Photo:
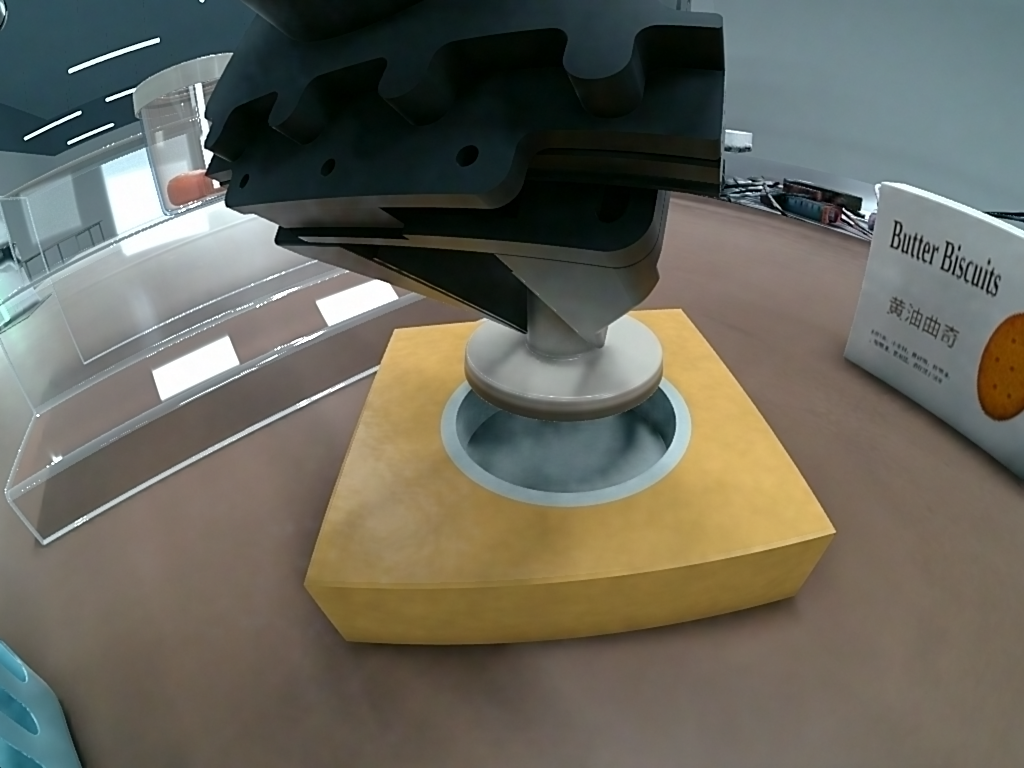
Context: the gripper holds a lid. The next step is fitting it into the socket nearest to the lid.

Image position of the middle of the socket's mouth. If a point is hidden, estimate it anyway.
(565, 411)

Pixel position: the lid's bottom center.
(563, 360)

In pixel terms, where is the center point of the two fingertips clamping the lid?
(563, 319)

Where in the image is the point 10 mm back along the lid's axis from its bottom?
(564, 331)

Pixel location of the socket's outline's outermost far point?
(565, 355)

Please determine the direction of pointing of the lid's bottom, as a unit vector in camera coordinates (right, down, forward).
[0.05, 0.83, 0.55]

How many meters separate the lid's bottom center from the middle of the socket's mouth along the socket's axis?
0.0079 m

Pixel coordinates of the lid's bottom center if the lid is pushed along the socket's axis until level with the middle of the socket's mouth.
(564, 381)

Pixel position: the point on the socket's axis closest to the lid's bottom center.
(565, 388)

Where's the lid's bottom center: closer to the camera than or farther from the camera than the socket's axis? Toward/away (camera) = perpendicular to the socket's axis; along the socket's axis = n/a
Farther

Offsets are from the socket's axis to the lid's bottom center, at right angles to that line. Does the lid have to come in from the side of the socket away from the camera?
Yes

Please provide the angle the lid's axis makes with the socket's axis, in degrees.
1°
